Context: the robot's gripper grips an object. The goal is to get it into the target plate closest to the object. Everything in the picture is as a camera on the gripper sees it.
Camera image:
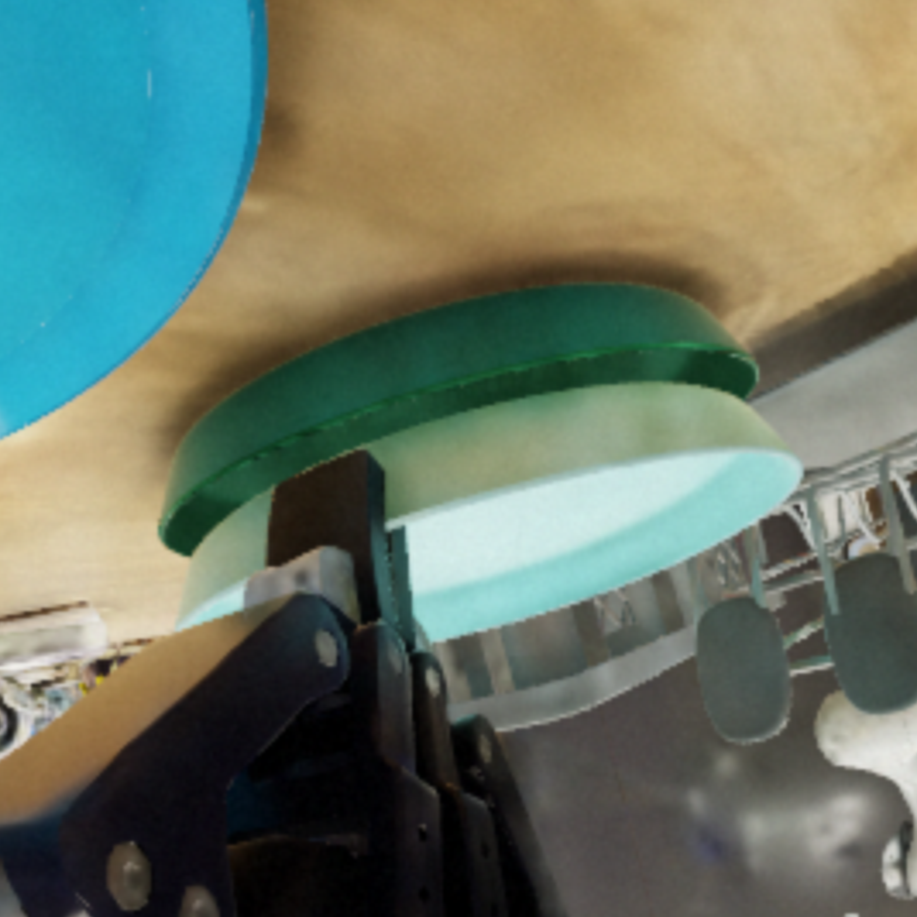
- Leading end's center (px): (477, 516)
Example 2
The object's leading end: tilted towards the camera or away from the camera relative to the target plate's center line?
Away
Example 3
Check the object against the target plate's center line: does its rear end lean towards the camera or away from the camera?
Towards
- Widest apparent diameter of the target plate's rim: 608 px
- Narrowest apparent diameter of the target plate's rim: 134 px
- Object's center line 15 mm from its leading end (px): (491, 563)
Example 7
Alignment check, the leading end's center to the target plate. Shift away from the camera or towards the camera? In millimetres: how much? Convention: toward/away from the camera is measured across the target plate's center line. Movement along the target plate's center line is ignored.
Can't tell exactly from this view: somewhere between 16 mm towards and 6 mm away. A closer look or another angle would help.
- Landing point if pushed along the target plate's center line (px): (466, 477)
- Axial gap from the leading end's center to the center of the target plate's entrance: 12 mm
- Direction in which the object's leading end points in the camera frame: [-0.23, -0.91, 0.35]
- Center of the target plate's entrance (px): (465, 478)
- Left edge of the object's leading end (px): (215, 588)
